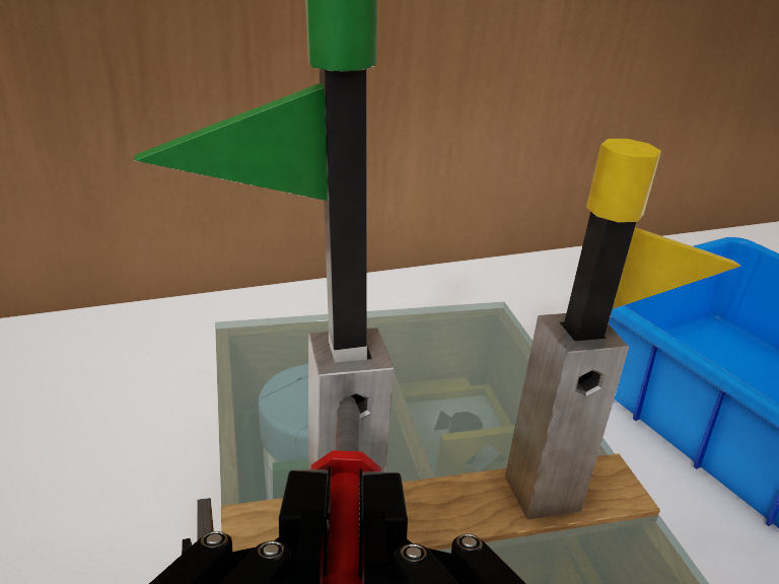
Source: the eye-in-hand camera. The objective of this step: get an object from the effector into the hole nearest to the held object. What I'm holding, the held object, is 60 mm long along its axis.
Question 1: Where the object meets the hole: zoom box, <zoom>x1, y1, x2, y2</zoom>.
<zoom>310, 330, 450, 470</zoom>
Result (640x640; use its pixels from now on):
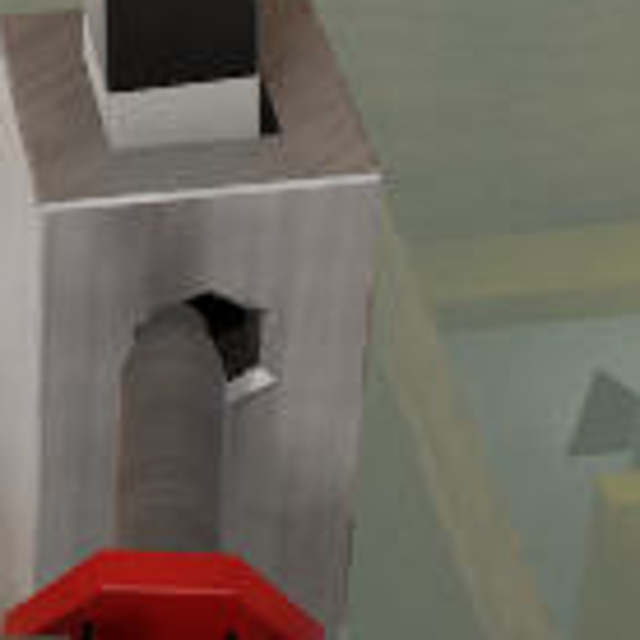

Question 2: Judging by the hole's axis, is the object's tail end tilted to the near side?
yes

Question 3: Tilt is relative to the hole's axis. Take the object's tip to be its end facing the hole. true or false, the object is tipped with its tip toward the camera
false

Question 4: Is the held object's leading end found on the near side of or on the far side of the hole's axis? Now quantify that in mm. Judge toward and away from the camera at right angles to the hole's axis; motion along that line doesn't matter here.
near side, 3.7 mm

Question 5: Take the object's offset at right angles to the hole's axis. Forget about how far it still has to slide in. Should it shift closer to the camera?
No

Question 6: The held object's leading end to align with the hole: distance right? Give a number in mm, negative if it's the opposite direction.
1.2

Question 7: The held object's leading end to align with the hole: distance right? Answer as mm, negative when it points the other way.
1.2

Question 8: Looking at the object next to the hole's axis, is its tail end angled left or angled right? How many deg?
left, 11.5°

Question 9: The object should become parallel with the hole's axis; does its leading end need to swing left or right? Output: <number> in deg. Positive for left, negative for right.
11.5

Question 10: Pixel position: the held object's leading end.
(175, 322)

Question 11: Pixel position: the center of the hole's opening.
(204, 353)

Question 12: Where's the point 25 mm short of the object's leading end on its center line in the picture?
(162, 635)

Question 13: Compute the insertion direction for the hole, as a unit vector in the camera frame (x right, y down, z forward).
[-0.23, -0.50, 0.83]

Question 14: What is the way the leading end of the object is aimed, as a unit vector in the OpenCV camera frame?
[-0.03, -0.51, 0.86]

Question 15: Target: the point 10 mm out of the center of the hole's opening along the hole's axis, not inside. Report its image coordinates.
(238, 466)

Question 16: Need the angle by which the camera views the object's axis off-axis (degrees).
39.6°

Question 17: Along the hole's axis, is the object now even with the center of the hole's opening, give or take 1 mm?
yes

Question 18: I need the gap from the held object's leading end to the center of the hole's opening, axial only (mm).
0.9 mm

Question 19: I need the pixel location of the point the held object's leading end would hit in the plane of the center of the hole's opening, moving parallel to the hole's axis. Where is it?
(172, 313)

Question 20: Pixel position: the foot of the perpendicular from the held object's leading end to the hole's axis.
(207, 362)

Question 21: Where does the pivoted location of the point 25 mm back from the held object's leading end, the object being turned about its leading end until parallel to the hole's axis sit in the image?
(263, 629)
